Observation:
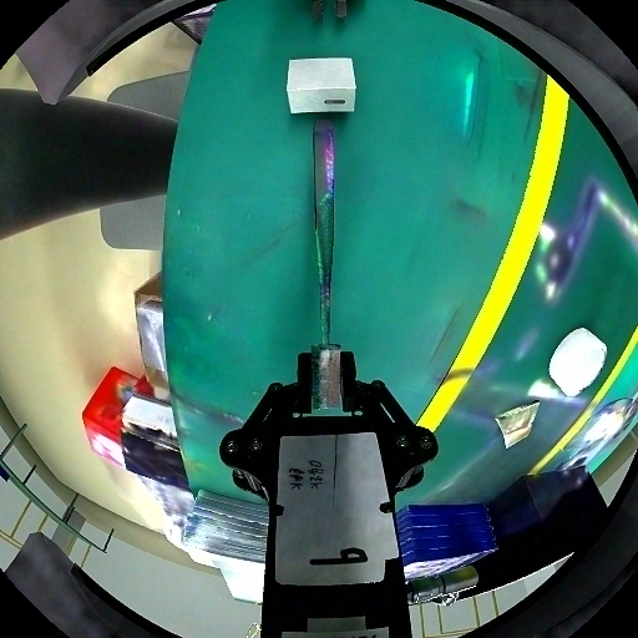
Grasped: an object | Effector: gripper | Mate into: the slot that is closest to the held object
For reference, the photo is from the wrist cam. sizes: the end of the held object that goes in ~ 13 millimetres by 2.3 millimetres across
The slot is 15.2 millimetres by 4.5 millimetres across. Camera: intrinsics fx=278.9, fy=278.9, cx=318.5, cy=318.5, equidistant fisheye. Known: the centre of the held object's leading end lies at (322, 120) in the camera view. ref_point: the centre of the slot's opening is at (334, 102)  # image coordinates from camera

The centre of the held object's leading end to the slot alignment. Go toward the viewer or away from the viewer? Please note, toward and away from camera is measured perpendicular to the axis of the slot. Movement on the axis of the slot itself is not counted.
Away
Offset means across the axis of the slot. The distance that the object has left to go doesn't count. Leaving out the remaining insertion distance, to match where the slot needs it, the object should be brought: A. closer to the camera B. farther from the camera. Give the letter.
B
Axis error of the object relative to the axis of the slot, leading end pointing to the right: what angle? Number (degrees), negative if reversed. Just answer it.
0.6
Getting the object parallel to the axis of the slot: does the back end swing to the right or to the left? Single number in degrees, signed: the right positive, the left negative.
0.6
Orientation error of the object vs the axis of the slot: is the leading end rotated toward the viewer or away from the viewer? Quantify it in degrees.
Toward, 10.5 degrees
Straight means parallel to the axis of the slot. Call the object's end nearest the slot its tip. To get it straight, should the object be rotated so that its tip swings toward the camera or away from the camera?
Away from the camera
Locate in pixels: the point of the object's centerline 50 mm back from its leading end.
(324, 188)
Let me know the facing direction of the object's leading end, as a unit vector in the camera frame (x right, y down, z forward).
[-0.01, -0.99, -0.12]
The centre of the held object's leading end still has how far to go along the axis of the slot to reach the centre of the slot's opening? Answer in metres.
0.0352 m
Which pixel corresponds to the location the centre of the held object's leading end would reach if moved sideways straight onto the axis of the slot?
(336, 134)
